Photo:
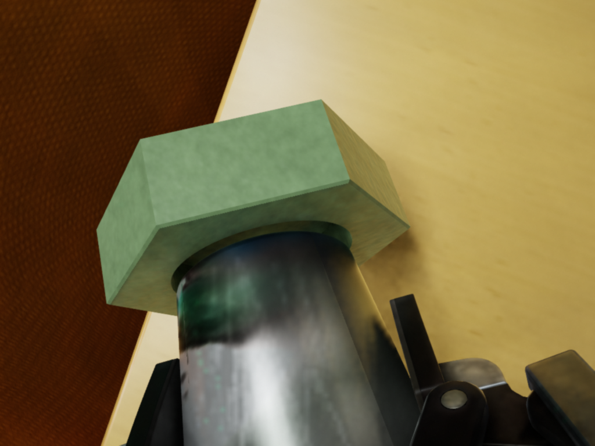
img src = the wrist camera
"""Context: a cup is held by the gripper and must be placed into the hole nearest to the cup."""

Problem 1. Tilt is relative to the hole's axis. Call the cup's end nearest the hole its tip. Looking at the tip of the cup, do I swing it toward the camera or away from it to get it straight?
Toward
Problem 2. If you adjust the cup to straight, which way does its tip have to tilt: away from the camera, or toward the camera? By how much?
Toward the camera, 5 degrees
